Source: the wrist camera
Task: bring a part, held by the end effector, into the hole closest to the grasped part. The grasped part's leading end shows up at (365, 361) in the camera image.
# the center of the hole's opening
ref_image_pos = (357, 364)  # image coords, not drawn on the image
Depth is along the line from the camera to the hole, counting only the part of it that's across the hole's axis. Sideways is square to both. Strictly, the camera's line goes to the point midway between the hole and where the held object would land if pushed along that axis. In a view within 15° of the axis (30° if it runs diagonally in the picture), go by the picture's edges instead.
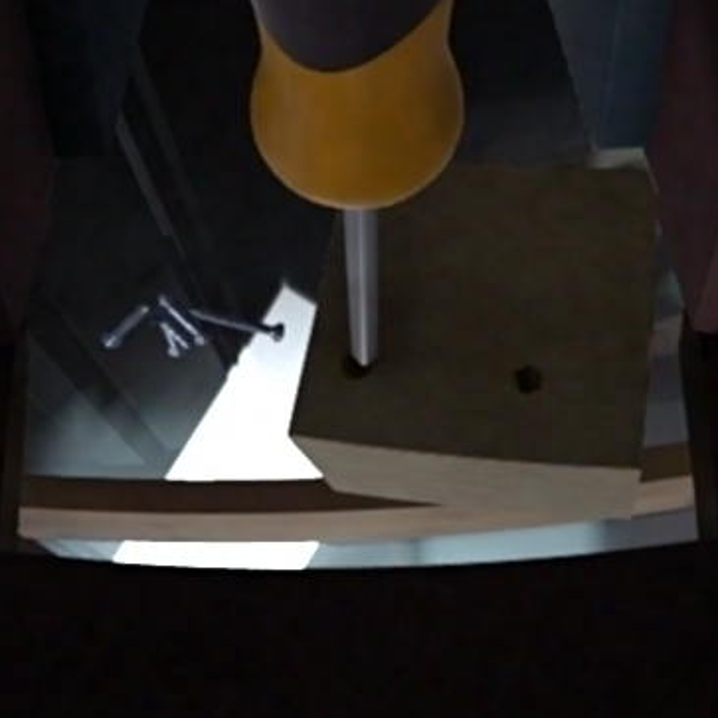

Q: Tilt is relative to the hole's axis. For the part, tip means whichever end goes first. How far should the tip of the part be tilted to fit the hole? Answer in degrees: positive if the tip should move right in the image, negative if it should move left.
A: +9°

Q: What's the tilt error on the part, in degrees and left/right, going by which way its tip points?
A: 9° left

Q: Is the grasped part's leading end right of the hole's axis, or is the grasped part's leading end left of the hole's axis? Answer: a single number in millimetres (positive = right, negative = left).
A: 2

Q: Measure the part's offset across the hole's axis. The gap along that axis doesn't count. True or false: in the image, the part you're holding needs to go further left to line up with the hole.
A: True

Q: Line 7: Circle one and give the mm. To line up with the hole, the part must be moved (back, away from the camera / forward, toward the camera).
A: Back, away from the camera, 1 mm

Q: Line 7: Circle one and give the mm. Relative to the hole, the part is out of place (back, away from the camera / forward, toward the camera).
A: Forward, toward the camera, 1 mm

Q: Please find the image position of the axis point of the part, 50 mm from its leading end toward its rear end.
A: (362, 253)

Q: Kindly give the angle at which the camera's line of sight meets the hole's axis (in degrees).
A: 22 degrees

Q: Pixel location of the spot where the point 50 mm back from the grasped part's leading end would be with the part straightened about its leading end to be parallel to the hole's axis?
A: (313, 263)

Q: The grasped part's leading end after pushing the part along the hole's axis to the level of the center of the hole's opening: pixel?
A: (366, 363)
